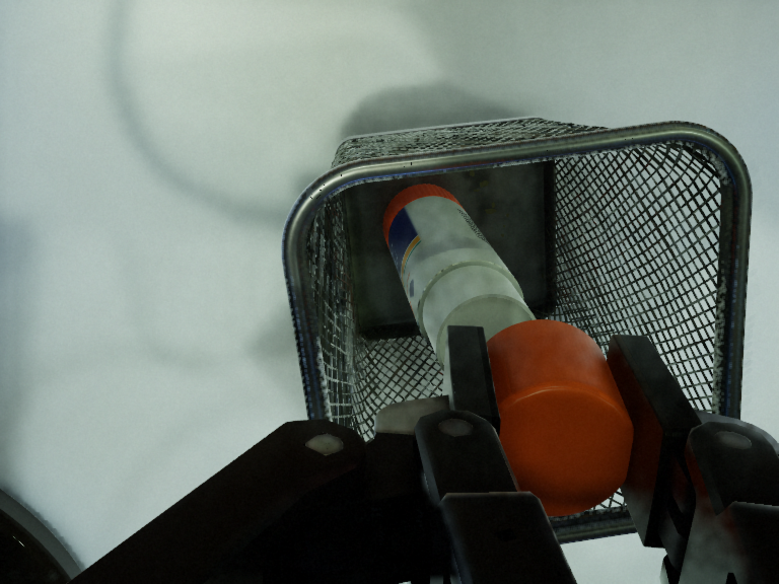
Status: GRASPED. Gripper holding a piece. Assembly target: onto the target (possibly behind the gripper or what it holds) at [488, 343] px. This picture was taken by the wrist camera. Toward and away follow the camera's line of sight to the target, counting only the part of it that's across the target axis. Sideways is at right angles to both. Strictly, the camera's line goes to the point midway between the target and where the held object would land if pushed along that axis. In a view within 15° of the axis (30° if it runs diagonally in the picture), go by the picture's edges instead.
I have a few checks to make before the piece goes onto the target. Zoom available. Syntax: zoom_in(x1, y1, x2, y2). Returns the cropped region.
zoom_in(380, 200, 690, 510)
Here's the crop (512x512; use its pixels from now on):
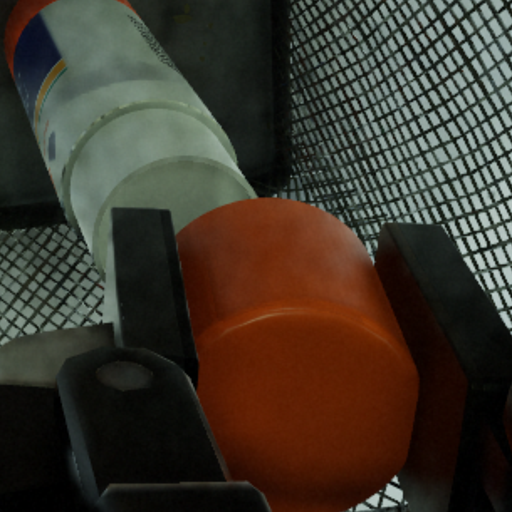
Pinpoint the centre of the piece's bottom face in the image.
(261, 301)
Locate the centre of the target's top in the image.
(178, 237)
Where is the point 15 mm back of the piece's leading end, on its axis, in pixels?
(279, 367)
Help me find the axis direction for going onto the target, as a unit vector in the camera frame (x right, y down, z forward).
[-0.11, -0.35, 0.93]
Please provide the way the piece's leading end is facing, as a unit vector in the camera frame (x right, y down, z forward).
[0.03, -0.39, 0.92]
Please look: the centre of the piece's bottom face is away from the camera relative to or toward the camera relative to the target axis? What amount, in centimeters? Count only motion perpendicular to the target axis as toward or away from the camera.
0.09 cm toward
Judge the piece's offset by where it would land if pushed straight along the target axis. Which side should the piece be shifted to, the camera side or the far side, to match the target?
The far side, 0.9 mm.
